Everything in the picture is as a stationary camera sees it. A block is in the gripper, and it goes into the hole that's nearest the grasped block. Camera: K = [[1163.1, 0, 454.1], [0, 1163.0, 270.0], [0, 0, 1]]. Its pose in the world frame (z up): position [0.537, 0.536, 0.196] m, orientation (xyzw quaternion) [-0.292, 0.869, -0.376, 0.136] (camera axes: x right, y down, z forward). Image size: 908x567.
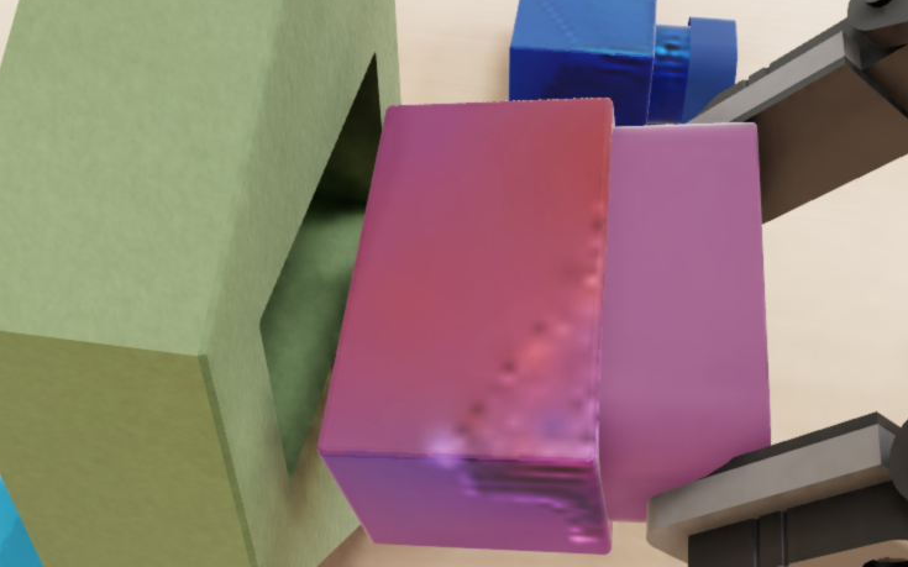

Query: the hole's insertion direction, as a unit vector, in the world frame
[0.89, 0.45, 0.00]
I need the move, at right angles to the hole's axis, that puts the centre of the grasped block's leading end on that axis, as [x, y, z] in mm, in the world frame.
[3.3, -6.6, 6.0]
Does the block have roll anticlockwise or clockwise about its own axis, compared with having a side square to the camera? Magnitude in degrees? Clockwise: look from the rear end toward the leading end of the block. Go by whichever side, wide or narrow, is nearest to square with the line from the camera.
32.8° clockwise
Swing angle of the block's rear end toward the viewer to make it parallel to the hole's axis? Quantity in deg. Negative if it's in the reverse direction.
-3.9
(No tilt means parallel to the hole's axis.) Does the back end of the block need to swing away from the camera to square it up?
Yes
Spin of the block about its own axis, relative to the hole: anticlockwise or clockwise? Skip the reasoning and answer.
Anticlockwise
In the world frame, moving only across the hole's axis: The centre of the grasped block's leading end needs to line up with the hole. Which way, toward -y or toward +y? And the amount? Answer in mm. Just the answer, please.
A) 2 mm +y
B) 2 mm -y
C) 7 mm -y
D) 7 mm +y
C
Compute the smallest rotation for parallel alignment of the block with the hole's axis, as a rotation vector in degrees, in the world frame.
[3, -7, -2]
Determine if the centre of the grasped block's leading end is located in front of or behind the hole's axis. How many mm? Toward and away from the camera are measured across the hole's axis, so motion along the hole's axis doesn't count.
1 mm in front
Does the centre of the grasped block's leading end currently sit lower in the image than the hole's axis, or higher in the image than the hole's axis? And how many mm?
9 mm lower
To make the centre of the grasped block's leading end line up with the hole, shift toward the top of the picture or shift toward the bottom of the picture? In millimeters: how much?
9 mm up
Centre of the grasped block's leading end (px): [376, 318]
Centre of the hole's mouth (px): [335, 253]
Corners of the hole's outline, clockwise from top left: [375, 49], [387, 205], [289, 483], [258, 323]
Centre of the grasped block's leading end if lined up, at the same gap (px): [385, 258]
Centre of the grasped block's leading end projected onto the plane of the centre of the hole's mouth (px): [326, 312]
